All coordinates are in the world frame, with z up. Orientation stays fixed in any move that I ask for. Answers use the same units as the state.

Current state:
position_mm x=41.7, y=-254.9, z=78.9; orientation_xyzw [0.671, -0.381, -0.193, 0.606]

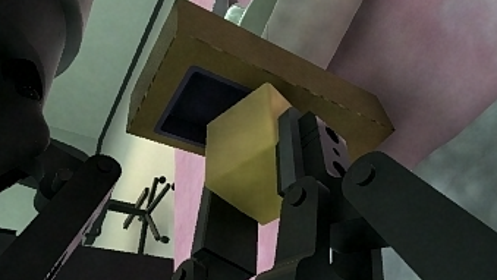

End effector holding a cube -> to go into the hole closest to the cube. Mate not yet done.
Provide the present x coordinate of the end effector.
41.7 mm
